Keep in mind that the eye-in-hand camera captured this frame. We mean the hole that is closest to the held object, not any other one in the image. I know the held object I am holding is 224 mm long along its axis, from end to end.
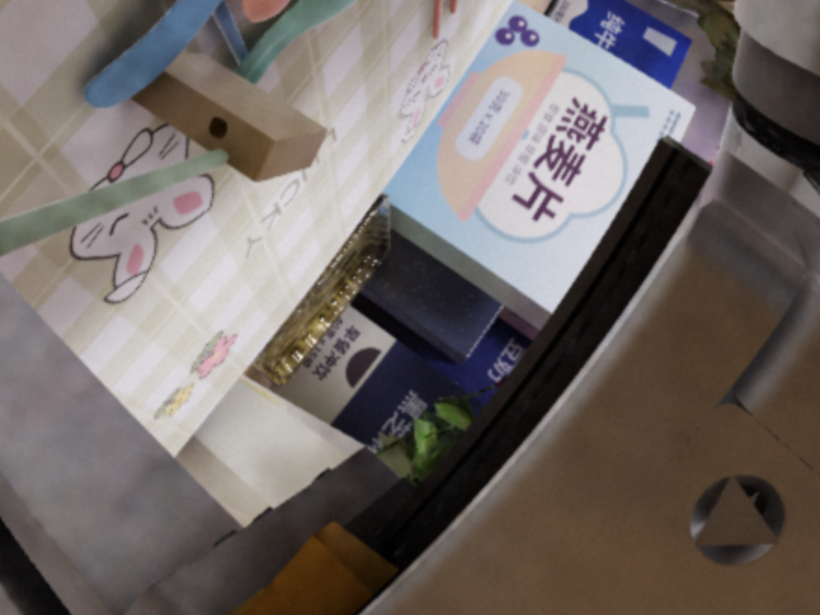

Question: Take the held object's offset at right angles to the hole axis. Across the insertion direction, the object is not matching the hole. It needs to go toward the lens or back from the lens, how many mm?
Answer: Back from the lens, 1.1 mm.
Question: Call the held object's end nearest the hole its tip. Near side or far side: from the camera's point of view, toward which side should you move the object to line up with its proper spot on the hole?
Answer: Far side
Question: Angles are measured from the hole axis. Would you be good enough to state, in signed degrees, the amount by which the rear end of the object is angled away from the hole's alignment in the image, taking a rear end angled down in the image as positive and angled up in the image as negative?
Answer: +4°
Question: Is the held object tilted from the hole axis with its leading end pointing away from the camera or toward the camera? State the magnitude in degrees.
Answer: Away, 3 degrees
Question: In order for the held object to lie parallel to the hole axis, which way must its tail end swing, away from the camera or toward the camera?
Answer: Away
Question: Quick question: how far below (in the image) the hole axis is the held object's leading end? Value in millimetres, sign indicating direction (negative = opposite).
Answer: 9.0
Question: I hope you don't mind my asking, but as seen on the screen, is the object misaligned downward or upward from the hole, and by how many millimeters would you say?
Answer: Downward, 9.0 mm
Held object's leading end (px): (222, 156)
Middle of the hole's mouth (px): (218, 128)
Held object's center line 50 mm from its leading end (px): (128, 191)
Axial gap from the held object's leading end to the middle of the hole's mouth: 2.3 mm
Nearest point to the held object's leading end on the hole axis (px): (214, 128)
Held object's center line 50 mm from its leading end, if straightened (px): (116, 179)
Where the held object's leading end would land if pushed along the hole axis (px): (226, 155)
